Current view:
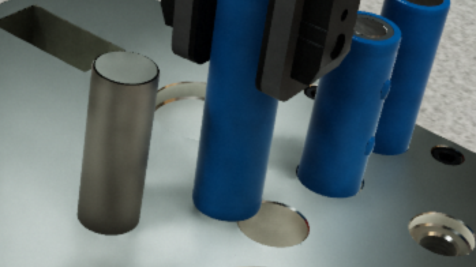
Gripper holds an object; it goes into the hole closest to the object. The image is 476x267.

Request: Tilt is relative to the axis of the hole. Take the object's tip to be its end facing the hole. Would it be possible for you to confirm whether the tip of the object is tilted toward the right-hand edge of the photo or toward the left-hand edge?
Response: It is tilted toward the right-hand edge.
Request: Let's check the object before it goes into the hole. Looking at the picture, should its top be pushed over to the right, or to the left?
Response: Right
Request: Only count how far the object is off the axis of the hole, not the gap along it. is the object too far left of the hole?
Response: yes
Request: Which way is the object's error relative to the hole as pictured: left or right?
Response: Left
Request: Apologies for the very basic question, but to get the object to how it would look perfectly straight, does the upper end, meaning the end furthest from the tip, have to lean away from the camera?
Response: No
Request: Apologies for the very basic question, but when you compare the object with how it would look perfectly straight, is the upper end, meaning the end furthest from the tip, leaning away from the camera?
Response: Yes
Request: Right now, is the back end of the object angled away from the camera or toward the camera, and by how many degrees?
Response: Away from the camera, 2.6 degrees
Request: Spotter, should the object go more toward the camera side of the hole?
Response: Yes
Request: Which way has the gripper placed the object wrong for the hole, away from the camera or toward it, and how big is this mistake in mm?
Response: Away from the camera, 2.0 mm.
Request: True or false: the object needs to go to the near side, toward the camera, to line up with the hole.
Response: True
